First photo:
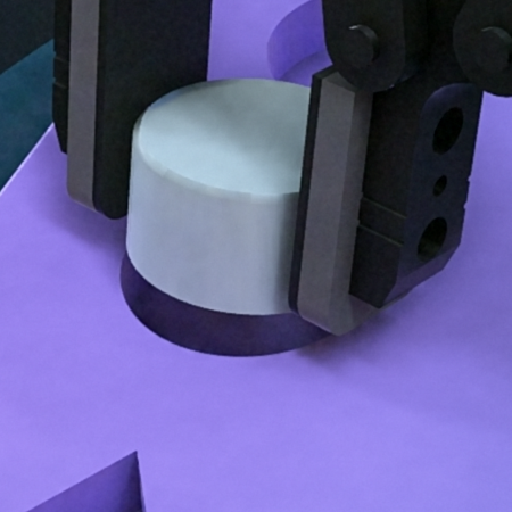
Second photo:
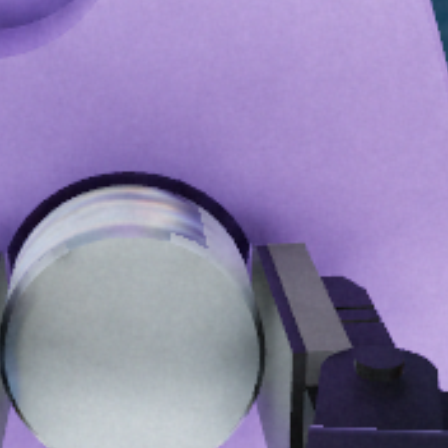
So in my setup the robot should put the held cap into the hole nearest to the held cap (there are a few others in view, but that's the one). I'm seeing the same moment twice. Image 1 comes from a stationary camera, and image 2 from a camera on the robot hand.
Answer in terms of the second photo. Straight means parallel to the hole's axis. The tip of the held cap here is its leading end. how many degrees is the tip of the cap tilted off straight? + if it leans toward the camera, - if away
-11°

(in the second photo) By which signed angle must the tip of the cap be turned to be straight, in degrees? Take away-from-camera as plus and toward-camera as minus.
-11°
